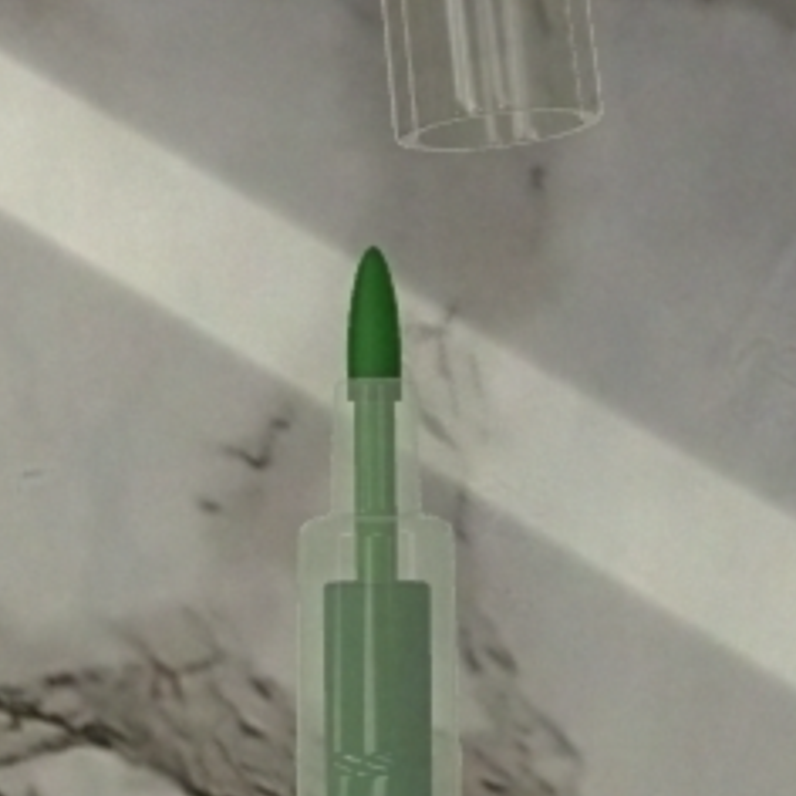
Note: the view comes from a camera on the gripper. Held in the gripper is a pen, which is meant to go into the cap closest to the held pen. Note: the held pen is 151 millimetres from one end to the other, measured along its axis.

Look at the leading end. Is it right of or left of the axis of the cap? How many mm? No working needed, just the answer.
Left, 6.8 mm

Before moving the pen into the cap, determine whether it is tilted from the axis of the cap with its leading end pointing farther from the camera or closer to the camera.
Closer

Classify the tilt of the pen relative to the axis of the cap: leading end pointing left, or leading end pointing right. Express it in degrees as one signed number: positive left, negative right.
-6

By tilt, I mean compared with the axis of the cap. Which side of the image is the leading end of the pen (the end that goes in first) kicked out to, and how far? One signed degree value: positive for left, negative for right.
-6°

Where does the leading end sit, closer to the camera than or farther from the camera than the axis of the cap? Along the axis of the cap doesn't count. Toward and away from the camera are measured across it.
Closer
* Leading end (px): (373, 245)
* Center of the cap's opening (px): (499, 129)
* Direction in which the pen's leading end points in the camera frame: [-0.01, -0.99, -0.14]
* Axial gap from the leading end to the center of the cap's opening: 6.2 mm
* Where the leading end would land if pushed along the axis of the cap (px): (357, 113)
